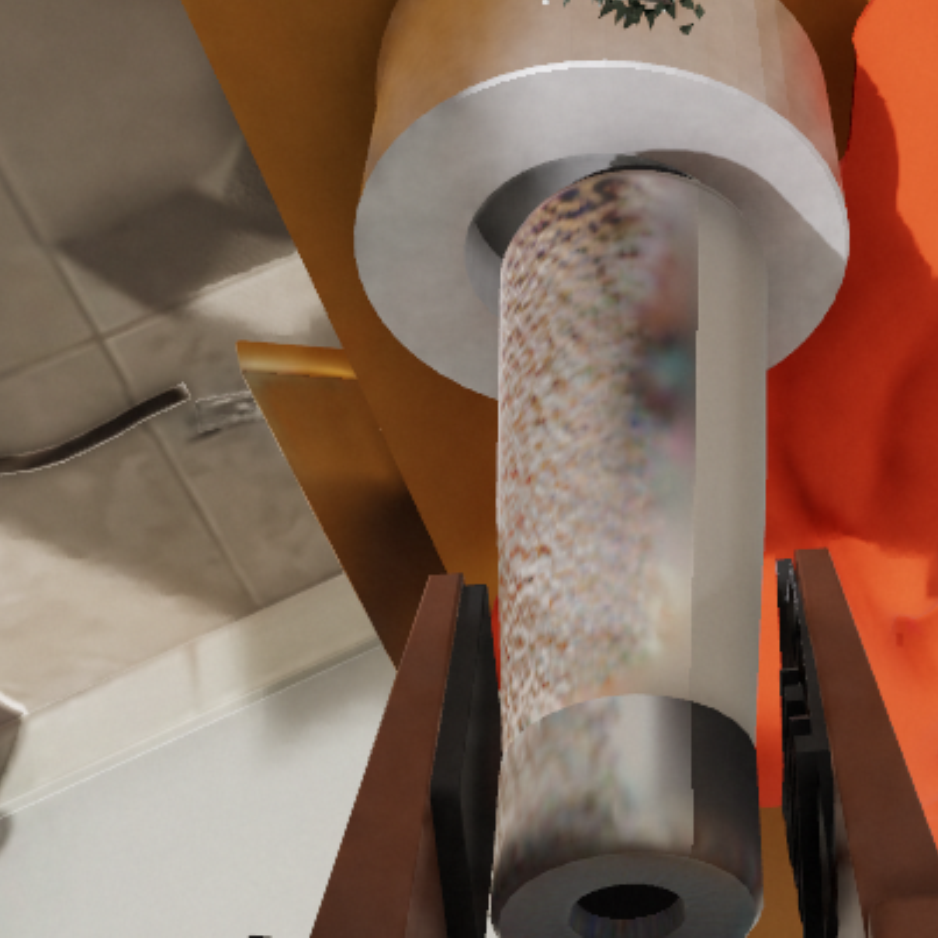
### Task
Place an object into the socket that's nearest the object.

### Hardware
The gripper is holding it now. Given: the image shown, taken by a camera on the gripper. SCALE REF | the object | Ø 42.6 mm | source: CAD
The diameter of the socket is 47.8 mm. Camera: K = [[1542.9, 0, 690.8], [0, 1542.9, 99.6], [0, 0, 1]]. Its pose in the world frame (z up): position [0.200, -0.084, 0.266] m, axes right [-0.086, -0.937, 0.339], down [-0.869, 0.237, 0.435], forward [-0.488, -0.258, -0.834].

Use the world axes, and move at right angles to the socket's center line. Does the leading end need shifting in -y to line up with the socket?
No
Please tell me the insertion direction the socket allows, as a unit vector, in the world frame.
[0.17, -0.31, -0.93]
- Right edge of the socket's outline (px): (742, 257)
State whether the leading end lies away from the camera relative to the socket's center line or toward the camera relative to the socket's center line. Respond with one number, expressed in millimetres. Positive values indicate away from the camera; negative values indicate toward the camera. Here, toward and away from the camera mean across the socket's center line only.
-10.1
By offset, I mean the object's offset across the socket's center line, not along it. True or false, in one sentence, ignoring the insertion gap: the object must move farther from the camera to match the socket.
True, it must move farther from the camera.
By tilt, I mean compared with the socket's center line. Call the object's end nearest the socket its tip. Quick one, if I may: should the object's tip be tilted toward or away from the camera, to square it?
Toward
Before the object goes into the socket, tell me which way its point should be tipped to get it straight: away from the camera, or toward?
Toward
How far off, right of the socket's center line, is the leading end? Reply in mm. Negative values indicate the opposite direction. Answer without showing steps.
5.2
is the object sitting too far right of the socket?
yes
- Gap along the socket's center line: 5.3 mm
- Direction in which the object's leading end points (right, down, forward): [-0.03, -0.59, 0.80]
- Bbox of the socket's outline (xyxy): [463, 154, 741, 352]
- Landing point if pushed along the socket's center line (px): (634, 215)
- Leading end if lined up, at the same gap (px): (603, 280)
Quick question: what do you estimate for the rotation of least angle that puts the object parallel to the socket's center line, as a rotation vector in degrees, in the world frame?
[0, -2, 1]
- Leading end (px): (634, 237)
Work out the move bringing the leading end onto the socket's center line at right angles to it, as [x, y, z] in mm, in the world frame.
[-9.3, 5.5, -3.5]
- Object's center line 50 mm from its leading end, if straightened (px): (637, 485)
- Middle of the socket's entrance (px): (603, 258)
